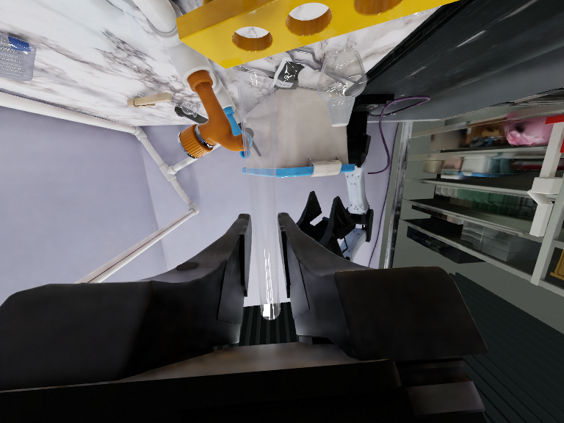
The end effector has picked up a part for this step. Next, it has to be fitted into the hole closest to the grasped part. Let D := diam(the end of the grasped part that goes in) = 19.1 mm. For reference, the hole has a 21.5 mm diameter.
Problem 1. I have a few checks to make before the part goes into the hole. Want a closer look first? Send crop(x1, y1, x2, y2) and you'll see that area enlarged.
crop(90, 0, 380, 290)
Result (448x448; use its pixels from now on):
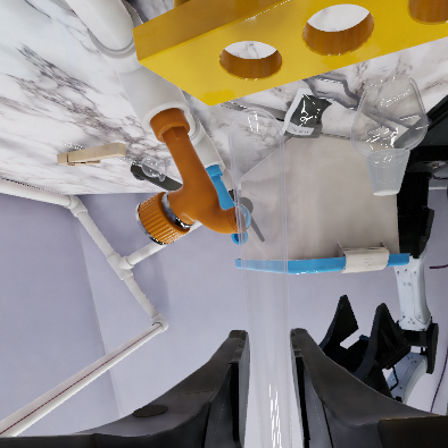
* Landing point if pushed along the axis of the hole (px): (249, 43)
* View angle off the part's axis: 82.5°
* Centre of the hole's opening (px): (251, 62)
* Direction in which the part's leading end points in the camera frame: [-0.01, -0.88, -0.48]
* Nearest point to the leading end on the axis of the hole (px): (255, 120)
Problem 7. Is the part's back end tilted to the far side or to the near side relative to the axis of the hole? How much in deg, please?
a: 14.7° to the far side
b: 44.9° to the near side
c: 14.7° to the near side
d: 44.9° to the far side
a
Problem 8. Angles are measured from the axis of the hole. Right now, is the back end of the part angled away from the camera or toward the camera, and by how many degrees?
Away from the camera, 14.7 degrees
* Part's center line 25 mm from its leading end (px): (259, 188)
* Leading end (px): (254, 107)
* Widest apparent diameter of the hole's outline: 62 px
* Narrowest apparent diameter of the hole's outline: 38 px
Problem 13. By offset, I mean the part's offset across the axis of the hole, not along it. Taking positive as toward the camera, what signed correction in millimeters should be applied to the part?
-10.4 mm
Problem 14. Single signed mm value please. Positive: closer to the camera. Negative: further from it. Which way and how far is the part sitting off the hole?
10.4
